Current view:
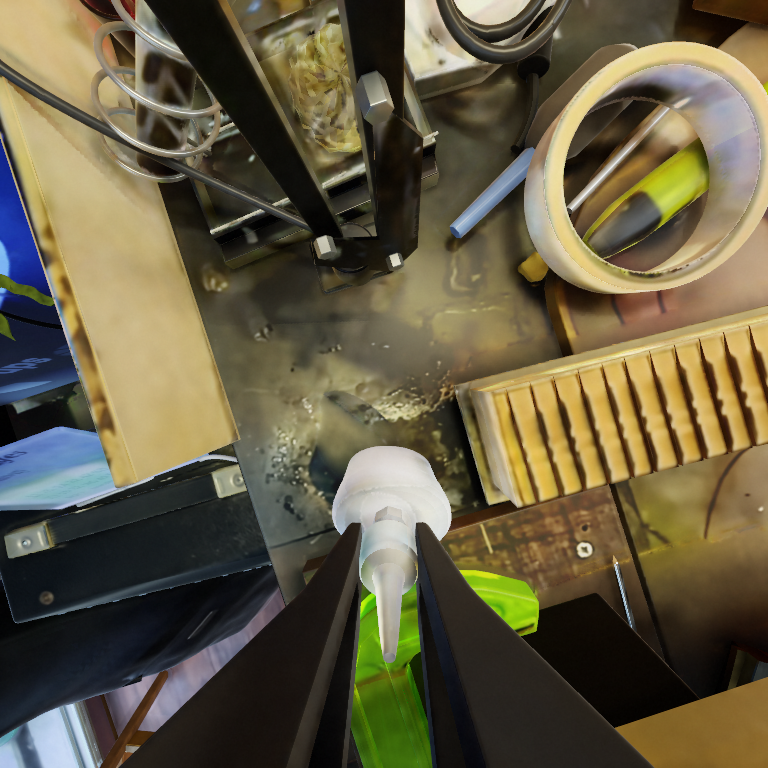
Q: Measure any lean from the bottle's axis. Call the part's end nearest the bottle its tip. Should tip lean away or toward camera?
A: away
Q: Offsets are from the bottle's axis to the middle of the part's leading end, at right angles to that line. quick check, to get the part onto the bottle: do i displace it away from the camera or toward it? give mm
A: away from the camera, 2.7 mm
